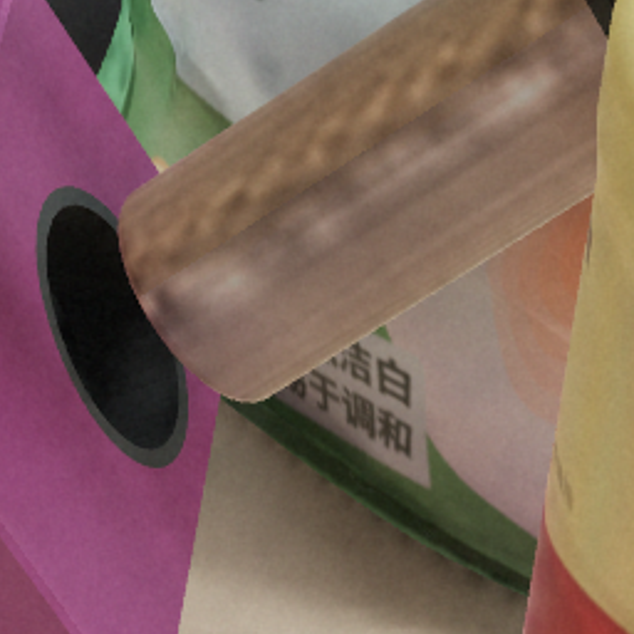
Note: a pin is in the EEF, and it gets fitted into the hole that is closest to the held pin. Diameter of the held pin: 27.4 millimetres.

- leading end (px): [191, 299]
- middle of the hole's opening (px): [113, 326]
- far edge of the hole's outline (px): [160, 309]
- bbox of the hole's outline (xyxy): [46, 204, 178, 449]
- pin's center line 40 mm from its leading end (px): [475, 117]
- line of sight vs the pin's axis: 66°
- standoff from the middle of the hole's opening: 10 mm
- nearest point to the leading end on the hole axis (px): [189, 297]
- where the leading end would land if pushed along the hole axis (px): [116, 328]
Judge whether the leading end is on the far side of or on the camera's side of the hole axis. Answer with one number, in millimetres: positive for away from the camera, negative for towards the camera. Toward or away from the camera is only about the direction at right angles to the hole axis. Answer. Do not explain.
0
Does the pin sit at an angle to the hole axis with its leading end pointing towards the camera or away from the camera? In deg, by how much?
away, 3°
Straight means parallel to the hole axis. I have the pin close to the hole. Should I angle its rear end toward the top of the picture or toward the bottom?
Bottom
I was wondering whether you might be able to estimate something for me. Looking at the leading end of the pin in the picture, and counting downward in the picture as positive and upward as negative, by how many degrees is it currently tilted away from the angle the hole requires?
+11°
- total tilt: 11°
